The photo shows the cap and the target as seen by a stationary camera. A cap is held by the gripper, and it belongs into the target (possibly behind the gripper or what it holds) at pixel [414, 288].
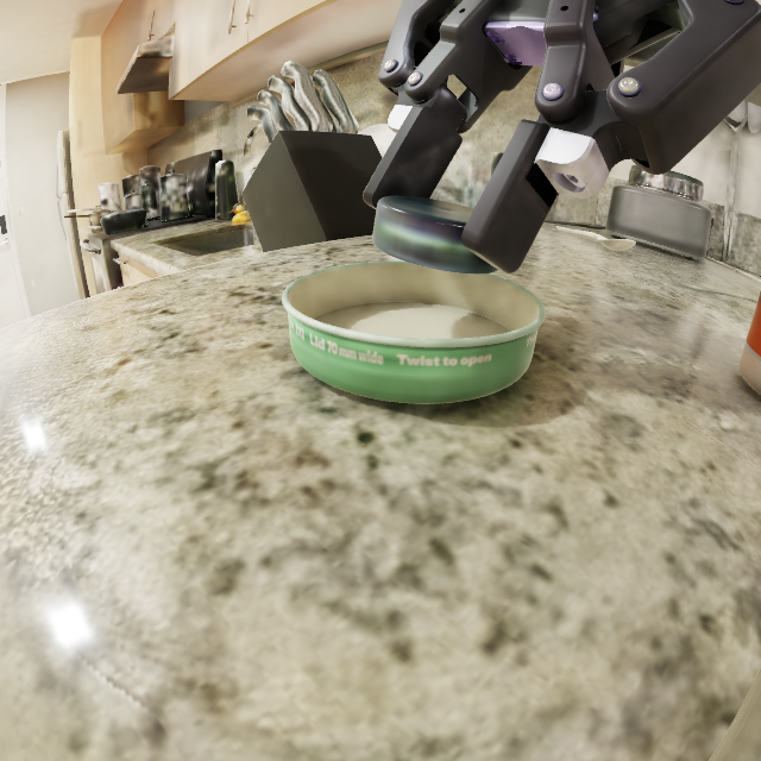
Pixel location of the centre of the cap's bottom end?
[437, 251]
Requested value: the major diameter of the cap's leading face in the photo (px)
132
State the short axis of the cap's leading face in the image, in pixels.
33
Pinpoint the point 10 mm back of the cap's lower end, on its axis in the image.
[443, 220]
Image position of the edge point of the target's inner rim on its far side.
[418, 262]
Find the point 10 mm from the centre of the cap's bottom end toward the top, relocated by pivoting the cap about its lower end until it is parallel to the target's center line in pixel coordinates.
[439, 219]
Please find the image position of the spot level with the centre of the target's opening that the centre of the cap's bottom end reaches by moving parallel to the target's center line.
[435, 277]
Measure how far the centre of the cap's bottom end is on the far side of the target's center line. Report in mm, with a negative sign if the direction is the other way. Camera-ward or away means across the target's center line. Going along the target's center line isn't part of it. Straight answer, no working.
14.1
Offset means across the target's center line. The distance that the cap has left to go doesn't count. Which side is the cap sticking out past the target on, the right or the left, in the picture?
right
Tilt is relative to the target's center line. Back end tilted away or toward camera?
toward
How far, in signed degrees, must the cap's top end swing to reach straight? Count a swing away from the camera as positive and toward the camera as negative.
+4°
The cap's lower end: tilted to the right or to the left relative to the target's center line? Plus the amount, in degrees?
7 deg left
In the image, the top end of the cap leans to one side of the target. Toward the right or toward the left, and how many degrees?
Toward the right, 7°
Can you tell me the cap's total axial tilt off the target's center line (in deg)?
9
